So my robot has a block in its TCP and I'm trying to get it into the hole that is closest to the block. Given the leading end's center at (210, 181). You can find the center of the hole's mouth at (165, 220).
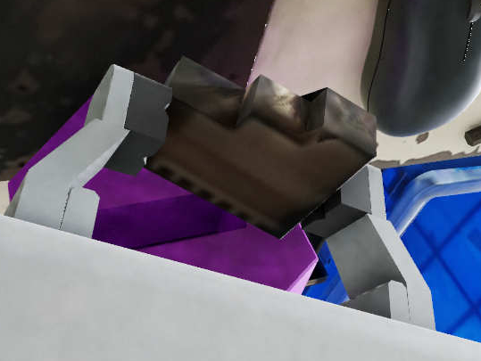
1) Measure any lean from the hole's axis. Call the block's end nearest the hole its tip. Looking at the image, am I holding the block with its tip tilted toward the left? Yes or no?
Yes
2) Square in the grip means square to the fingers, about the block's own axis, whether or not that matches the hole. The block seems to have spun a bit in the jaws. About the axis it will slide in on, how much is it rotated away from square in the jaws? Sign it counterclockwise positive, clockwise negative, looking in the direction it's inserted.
-13°
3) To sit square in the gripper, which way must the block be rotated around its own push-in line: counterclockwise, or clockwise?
It must be rotated counterclockwise, by 13 degrees.
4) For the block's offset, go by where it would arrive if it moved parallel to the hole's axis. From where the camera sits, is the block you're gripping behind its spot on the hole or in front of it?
In front
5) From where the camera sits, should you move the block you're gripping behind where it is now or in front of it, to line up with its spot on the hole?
Behind
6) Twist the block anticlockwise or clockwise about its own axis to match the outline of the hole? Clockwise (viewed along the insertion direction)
anticlockwise
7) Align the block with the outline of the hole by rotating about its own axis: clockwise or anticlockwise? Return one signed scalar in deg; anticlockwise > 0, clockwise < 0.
32
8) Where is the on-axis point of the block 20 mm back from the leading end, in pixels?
(247, 137)
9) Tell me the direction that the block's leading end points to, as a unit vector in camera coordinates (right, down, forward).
[-0.52, 0.60, 0.61]
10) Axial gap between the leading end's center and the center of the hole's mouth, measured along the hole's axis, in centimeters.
2.91 cm
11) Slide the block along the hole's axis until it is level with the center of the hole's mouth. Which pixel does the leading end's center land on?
(195, 242)
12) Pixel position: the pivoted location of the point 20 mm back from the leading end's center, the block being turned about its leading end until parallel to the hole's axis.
(223, 129)
